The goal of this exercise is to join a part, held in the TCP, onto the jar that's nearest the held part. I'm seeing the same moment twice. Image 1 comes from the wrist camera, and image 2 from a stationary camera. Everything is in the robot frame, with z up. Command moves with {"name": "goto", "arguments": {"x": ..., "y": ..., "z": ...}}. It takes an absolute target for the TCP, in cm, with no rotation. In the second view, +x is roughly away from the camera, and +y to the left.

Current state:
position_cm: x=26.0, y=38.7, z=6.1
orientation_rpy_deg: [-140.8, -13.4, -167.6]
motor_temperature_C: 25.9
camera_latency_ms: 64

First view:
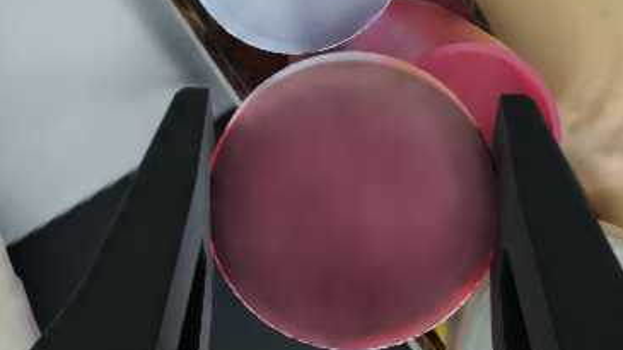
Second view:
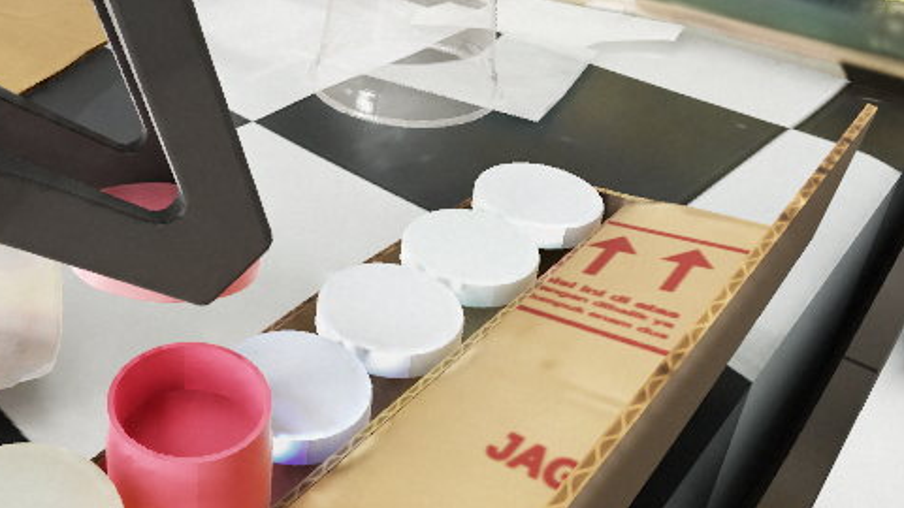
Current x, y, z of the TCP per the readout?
x=26.0, y=38.7, z=6.1
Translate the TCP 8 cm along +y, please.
{"name": "goto", "arguments": {"x": 26.0, "y": 46.7, "z": 6.1}}
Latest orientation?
[-140.8, -13.4, -167.6]
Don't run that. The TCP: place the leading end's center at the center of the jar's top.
{"name": "goto", "arguments": {"x": 24.4, "y": 38.3, "z": 4.8}}
